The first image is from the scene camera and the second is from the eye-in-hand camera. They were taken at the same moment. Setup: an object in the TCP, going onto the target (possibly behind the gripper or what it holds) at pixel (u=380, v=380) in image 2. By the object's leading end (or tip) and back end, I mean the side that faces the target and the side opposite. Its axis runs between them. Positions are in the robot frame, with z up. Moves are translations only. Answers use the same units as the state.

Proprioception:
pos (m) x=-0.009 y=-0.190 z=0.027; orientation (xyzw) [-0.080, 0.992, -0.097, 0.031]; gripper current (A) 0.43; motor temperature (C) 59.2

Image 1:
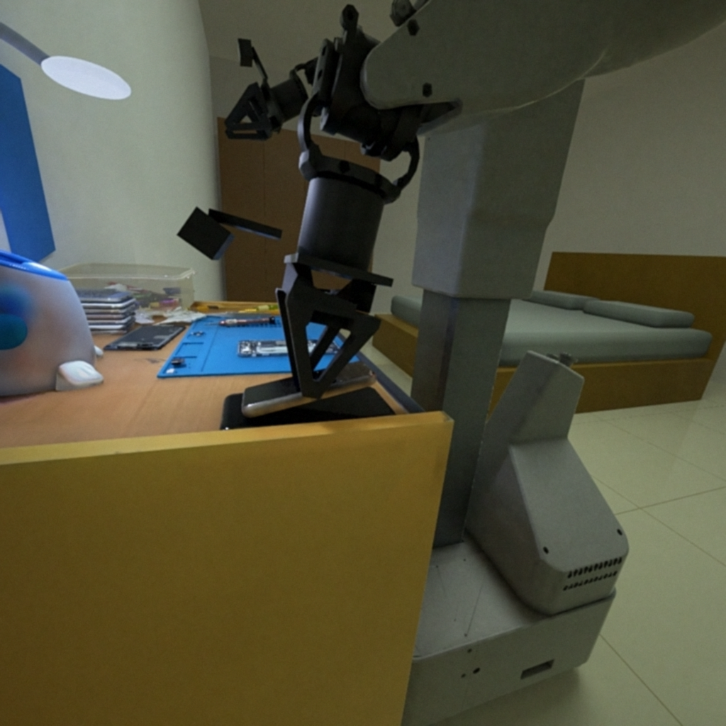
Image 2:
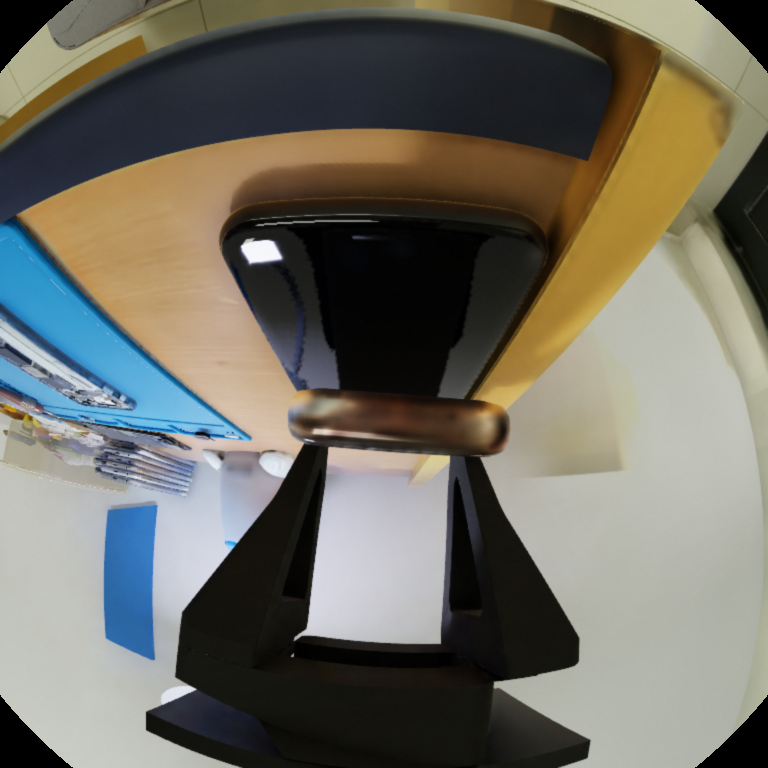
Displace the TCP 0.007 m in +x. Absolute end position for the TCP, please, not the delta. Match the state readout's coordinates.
x=-0.002 y=-0.190 z=0.027

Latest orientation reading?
[-0.080, 0.992, -0.097, 0.031]

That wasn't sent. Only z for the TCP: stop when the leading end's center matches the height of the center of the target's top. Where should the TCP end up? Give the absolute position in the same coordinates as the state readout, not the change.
x=-0.009 y=-0.190 z=0.014
